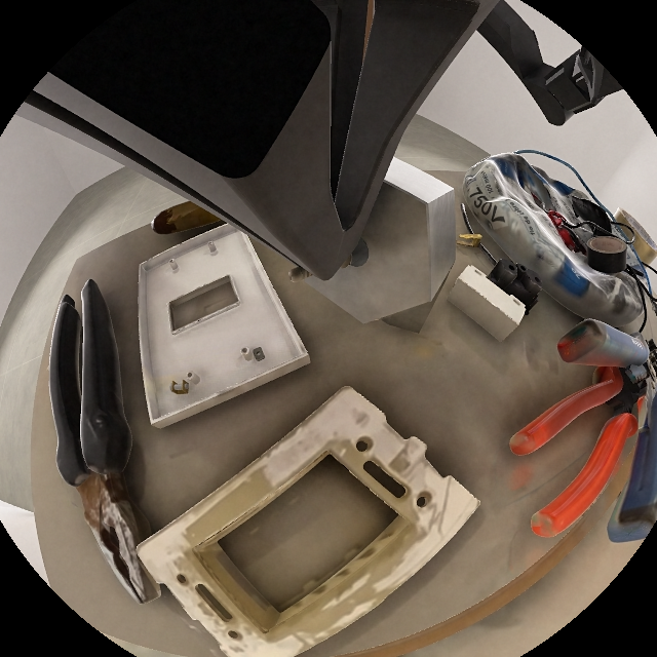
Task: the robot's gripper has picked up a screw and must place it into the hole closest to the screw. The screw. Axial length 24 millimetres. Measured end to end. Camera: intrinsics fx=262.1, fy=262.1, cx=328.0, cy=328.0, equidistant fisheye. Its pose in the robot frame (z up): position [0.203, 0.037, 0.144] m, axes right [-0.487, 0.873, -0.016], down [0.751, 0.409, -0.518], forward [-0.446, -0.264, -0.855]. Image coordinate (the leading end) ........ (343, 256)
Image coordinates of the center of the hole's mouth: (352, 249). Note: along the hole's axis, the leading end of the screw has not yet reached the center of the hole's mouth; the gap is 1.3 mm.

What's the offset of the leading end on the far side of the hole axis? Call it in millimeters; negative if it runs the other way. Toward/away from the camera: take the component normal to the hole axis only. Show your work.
Leading end at (343, 256), hole at (352, 249)
Gap along the axis ≈ 1.3 mm
Pushed straight in, it lands at (346, 254)
Its miss has a component of 7.7 px away from the camera
Scale that way ≈ 2.67 px/mm
Offset = 7.7 / 2.67 = 2.9 mm
=> +2.9

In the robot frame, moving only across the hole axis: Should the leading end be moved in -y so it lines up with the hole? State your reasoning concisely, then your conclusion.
Move down in the image ≈ -0.2 mm, along [0.25, 0.77, -0.59]
Move away from the camera ≈ -2.9 mm, along [0.11, -0.63, -0.77]
y: -0.2 × 0.77 + -2.9 × -0.63 = 1.7 mm
=> No

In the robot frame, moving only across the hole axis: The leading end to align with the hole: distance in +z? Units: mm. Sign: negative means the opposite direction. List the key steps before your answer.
Move down in the image ≈ -0.2 mm, along [0.25, 0.77, -0.59]
Move away from the camera ≈ -2.9 mm, along [0.11, -0.63, -0.77]
z: -0.2 × -0.59 + -2.9 × -0.77 = 2.4 mm
=> +2.4

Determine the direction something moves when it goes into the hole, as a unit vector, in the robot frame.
[-0.96, 0.12, -0.24]

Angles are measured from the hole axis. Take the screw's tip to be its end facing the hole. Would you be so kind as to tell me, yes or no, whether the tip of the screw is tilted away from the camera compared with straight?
Yes

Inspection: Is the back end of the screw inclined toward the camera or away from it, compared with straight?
The back end is inclined 12° toward the camera.

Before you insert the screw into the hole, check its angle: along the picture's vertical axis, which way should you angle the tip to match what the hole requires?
Up

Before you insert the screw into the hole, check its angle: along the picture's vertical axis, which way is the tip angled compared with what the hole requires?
Down

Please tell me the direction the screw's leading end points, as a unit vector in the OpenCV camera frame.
[0.51, -0.40, 0.76]

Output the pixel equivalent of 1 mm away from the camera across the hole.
2.7

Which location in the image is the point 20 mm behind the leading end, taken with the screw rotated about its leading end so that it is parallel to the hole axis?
(298, 287)

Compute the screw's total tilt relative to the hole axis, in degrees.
13 degrees
